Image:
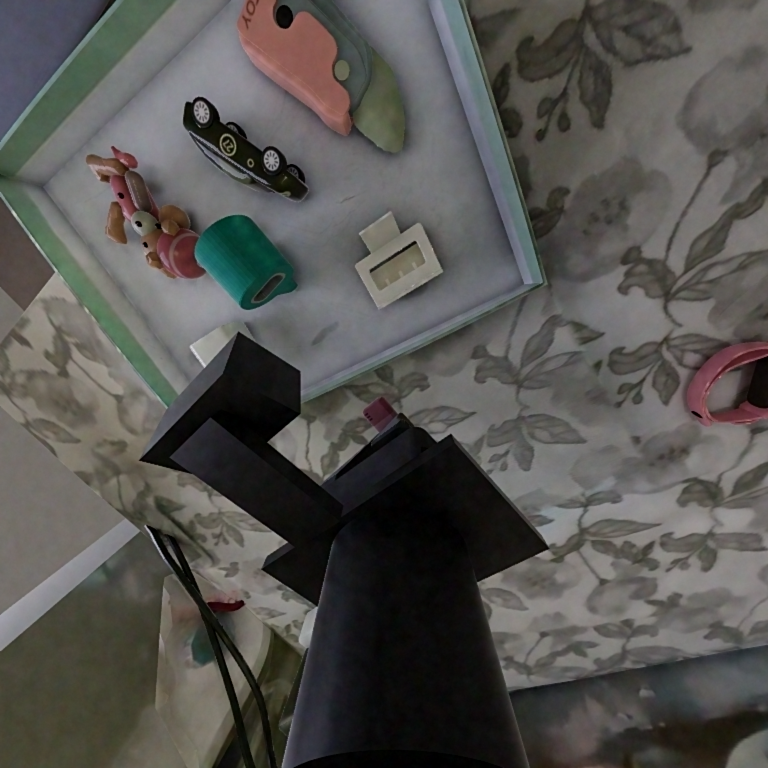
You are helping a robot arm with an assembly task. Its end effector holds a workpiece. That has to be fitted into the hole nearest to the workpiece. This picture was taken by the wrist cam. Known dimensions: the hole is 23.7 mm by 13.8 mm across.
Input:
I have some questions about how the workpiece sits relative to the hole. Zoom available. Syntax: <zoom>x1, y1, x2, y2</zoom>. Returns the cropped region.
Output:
<zoom>220, 190, 460, 430</zoom>
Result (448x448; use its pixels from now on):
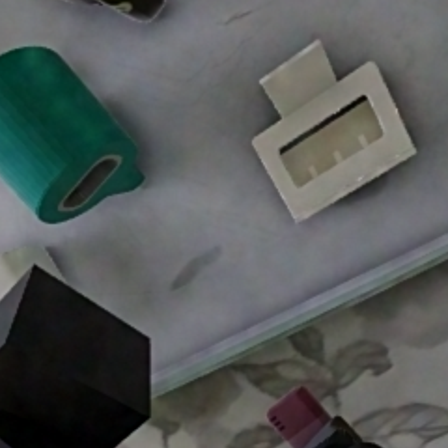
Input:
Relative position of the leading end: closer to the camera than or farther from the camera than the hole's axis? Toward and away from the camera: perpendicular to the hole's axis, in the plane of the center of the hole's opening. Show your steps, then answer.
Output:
Leading end at [282, 398], hole at [90, 183]
Gap along the axis ≈ 103.1 mm
Pushed straight in, it lands at [97, 193]
Its miss has a component of 11.9 px farther from the camera
Scale that way ≈ 1.05 px/mm
Offset = 11.9 / 1.05 = 11.3 mm
Final answer: farther
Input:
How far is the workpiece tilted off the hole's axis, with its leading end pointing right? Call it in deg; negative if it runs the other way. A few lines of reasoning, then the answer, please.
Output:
Leading end at [282, 398]
10 mm back along its center line: [298, 416]
If it were straight, that would be at [298, 416]
The difference has a component of 0.2 px left
At about 2.46 px/mm, that's 0.2 / 2.46 = 0.1 mm
Its rear end leans asin(0.1 / 10) = 1° that way, so its leading end points right
Final answer: 1
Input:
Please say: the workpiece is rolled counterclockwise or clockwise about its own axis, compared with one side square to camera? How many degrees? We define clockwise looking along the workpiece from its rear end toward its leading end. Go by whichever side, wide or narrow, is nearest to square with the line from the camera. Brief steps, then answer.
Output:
Across its leading end, its midline runs from [265, 412] to [299, 384]
Square to the camera, that would run from [264, 414] to [299, 382]
So it's rolled about 22° counterclockwise
Final answer: counterclockwise, 22°
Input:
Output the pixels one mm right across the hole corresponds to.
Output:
2.9
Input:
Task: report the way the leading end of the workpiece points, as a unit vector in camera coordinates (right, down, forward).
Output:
[-0.65, -0.75, -0.11]
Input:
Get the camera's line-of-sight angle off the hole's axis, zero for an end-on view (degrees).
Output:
70°
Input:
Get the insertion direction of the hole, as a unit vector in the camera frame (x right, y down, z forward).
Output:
[-0.65, -0.74, -0.18]
